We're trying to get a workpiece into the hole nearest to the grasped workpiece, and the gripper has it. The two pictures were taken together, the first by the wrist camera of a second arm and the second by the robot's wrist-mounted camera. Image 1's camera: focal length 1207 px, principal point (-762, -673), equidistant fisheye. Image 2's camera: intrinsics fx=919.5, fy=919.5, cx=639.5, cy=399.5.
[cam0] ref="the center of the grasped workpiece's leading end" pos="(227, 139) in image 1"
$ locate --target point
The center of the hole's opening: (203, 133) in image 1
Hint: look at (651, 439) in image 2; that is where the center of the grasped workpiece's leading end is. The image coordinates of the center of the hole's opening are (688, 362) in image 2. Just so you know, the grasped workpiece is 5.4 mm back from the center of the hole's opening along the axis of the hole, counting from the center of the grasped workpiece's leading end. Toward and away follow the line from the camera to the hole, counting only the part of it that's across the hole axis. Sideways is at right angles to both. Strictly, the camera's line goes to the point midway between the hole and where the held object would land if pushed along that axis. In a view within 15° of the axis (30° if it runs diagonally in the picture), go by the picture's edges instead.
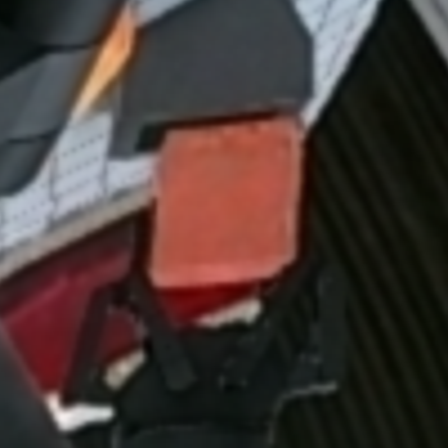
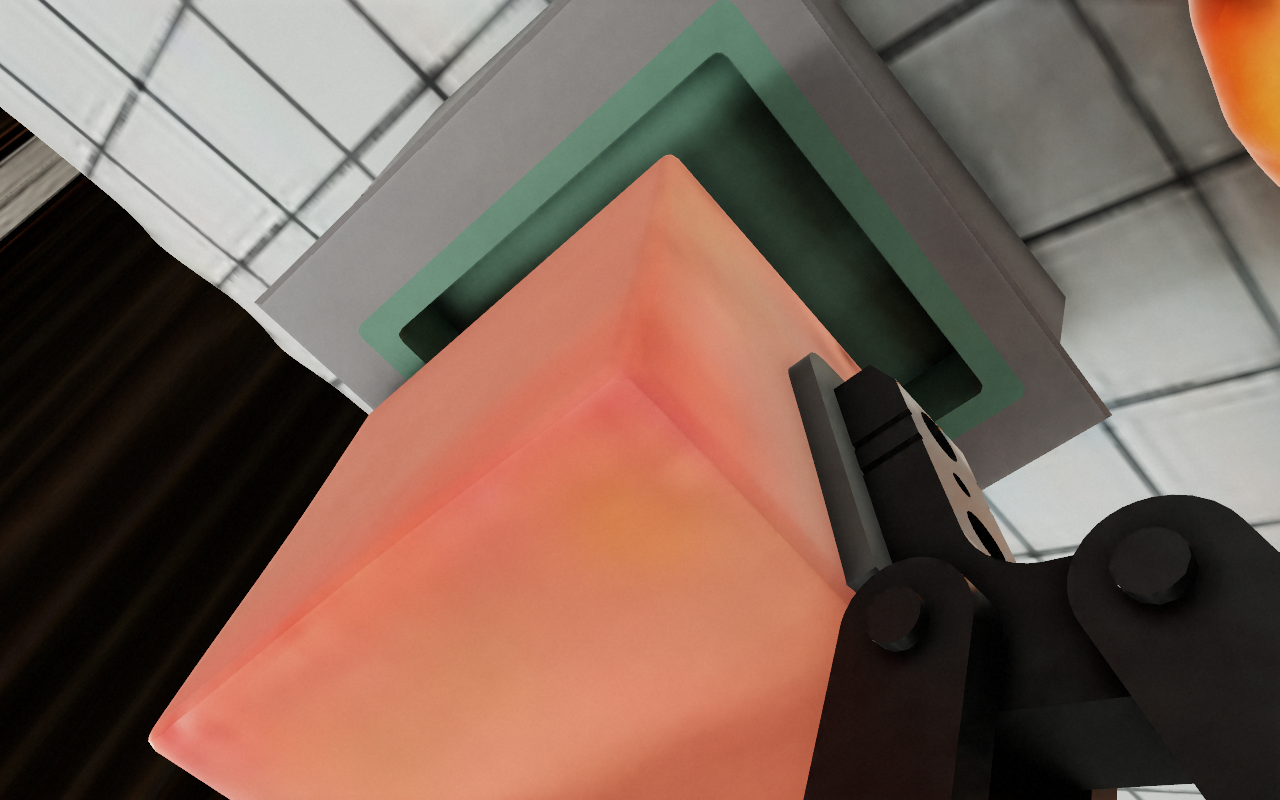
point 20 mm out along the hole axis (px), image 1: (201, 171)
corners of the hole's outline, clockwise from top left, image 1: (143, 123), (280, 109), (258, 141), (133, 152)
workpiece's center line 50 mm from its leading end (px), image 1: (219, 236)
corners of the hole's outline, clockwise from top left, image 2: (394, 334), (720, 47), (988, 390), (664, 590)
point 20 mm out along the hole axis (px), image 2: (683, 423)
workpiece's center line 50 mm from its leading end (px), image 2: (625, 658)
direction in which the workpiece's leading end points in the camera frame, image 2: [0.08, -0.49, 0.87]
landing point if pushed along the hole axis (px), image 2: (653, 423)
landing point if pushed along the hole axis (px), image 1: (228, 128)
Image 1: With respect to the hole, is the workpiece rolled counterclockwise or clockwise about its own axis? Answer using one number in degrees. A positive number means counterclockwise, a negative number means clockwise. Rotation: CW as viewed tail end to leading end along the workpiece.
1
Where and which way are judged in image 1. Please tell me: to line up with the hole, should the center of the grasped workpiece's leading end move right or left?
left
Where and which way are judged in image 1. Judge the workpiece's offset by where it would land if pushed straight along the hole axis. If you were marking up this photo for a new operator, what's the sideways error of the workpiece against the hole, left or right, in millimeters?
Right, 12.6 mm
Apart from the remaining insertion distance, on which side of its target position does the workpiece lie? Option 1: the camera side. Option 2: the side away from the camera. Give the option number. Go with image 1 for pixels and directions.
1
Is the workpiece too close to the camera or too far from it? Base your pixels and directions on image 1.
Too close
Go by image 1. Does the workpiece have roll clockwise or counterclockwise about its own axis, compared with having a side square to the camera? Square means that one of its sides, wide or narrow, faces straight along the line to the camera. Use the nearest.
clockwise
